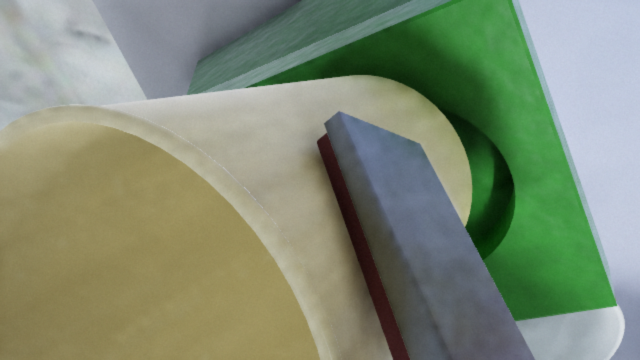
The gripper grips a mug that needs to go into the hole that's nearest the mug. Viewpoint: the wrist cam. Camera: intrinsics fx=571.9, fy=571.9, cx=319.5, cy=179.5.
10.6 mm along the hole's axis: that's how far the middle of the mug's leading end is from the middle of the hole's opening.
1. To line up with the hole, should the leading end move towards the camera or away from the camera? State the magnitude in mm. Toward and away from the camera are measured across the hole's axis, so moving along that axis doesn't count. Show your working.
Leading end at [365, 182], hole at [404, 198]
Gap along the axis ≈ 10.6 mm
Pushed straight in, it lands at [372, 165]
Its miss has a component of 20.4 px towards the camera
Scale that way ≈ 2.48 px/mm
Offset = 20.4 / 2.48 = 8.2 mm
Answer: Away, 8.2 mm
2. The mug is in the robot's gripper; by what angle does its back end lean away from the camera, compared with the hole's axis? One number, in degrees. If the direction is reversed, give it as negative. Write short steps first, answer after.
Leading end at [365, 182]
50 mm back along its center line: [287, 237]
If it were straight, that would be at [323, 285]
The difference has a component of 27.2 px towards the camera
At about 2.99 px/mm, that's 27.2 / 2.99 = 9.1 mm
Its back end leans asin(9.1 / 50) = 10° that way, so its leading end points away from the camera
Answer: -10
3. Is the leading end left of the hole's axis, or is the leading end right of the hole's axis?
Left
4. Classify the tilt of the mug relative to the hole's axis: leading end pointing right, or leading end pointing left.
Right
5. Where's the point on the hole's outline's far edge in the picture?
[377, 272]
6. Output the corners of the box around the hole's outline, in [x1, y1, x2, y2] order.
[304, 101, 514, 279]
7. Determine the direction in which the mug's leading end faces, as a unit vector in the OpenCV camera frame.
[0.45, -0.27, 0.85]
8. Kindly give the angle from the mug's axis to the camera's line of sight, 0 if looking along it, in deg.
28°
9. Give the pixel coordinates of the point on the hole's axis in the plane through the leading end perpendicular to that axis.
[399, 215]
